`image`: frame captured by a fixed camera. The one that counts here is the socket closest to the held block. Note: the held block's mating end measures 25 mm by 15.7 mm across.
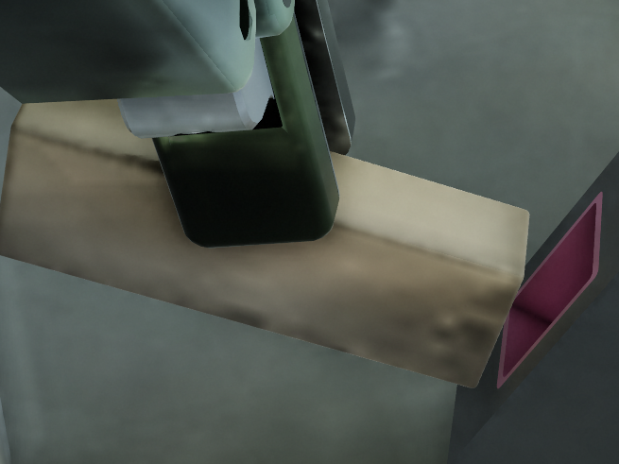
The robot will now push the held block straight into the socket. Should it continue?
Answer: Not yet. Swing the held block's tail end 10° toward the top of the picture and 8° nearer to the camera, pivoting on its leading end. Move the held block 4.4 mm toward the top of the picture and 2.5 mm further from the camera. Then guide it straight in.
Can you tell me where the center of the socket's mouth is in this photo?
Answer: (549, 290)
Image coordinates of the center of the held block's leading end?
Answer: (503, 300)
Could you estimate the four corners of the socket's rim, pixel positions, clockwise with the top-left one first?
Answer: (596, 200), (593, 275), (502, 380), (509, 305)
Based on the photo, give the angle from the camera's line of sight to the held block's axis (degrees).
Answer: 81°
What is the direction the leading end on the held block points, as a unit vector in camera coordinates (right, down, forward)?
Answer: [0.96, 0.27, 0.10]
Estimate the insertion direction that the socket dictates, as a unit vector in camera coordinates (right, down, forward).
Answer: [0.87, 0.43, 0.24]
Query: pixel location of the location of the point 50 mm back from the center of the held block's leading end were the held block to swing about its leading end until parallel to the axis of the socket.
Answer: (202, 156)
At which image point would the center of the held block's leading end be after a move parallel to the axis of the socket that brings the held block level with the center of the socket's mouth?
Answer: (541, 319)
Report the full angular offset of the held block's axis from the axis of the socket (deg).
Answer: 13°
